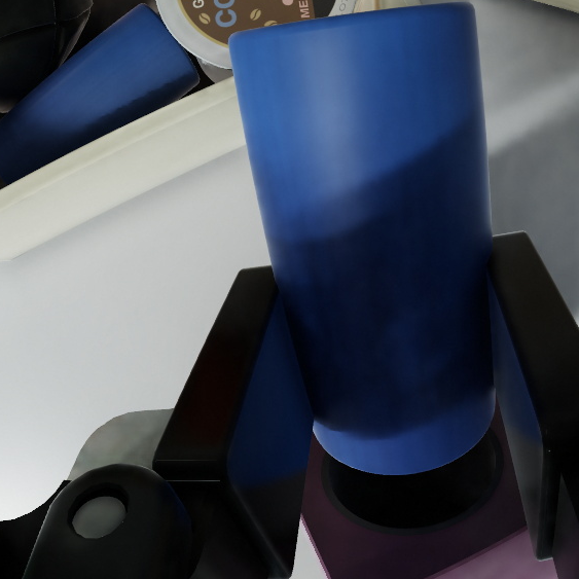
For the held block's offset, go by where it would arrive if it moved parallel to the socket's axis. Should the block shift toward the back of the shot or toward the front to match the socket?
Toward the back
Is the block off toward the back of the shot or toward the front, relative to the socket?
Toward the front
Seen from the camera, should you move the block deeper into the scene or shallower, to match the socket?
Deeper
